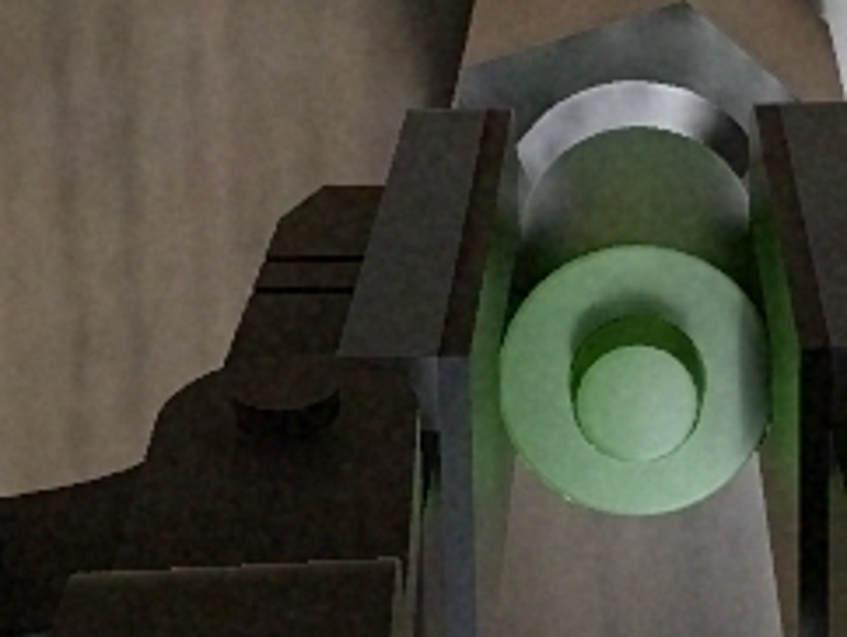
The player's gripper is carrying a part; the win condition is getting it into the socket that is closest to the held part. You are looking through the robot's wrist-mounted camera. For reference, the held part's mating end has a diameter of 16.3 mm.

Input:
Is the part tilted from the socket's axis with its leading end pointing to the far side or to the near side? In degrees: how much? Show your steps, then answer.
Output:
Leading end at (638,241)
20 mm back along its center line: (637,351)
If it were straight, that would be at (637,384)
The difference has a component of 32.0 px to the near side
At about 15.52 px/mm, that's 32.0 / 15.52 = 2.1 mm
Its rear end leans asin(2.1 / 20) = 6° that way, so its leading end points to the far side
Answer: Far side, 6°
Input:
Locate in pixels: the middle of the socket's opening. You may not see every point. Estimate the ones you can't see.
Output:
(635,210)
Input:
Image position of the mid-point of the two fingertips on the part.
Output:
(636,294)
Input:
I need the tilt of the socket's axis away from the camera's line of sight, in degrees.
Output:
24°
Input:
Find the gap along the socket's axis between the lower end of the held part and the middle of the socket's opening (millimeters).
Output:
3.9 mm
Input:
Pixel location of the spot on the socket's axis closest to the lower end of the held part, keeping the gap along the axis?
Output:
(635,235)
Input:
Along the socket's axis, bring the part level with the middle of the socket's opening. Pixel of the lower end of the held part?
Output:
(638,216)
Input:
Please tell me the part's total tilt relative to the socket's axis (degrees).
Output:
6°
